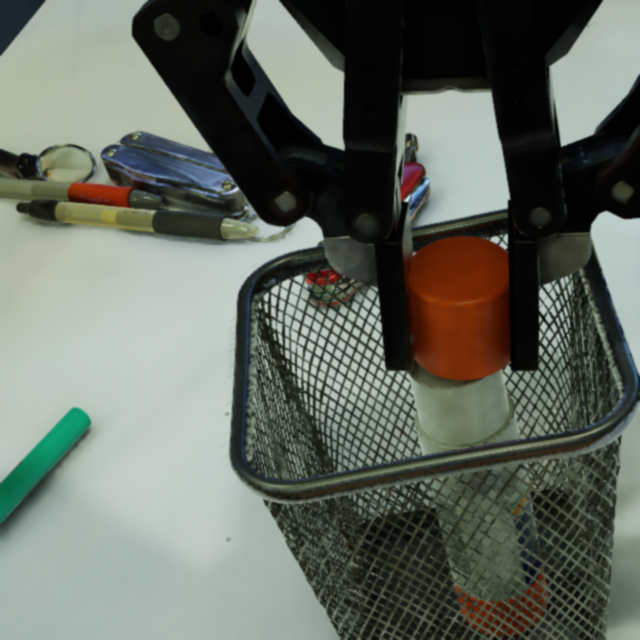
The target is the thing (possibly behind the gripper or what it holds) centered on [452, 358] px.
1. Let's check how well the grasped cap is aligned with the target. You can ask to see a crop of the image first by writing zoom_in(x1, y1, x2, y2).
zoom_in(360, 250, 600, 490)
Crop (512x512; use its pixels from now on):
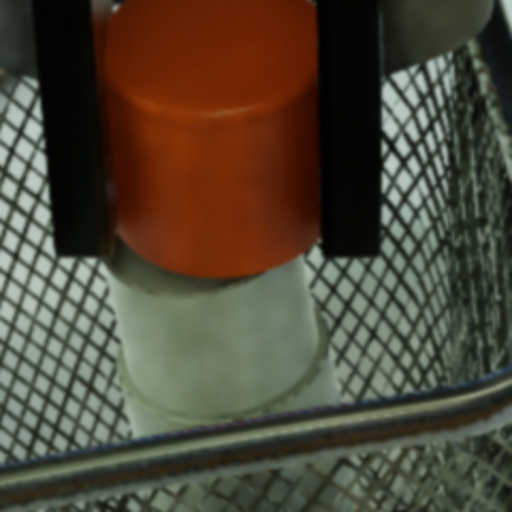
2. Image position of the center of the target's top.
(197, 231)
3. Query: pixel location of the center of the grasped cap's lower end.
(222, 199)
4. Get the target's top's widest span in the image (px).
196 px
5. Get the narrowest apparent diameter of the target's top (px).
124 px
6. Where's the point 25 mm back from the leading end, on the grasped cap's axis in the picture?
(213, 40)
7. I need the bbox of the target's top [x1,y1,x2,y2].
[100, 168, 296, 298]
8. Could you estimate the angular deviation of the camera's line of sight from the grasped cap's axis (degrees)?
47°
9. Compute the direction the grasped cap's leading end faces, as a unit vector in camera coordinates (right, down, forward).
[0.12, 0.74, 0.66]
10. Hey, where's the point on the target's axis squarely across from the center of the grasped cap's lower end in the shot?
(194, 217)
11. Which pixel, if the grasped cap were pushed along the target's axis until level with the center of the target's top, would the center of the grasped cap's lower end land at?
(225, 214)
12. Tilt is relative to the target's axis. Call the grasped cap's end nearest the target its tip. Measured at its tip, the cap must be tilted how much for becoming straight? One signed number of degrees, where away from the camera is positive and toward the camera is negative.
-4°
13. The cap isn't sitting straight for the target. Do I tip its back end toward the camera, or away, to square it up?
Away
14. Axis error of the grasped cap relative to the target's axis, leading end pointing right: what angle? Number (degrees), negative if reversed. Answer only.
-6
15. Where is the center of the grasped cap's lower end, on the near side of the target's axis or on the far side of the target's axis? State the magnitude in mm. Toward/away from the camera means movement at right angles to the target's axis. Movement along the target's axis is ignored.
far side, 2.2 mm
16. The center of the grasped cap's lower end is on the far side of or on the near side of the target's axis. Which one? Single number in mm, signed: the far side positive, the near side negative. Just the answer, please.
2.2
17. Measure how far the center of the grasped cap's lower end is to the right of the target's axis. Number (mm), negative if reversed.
3.8
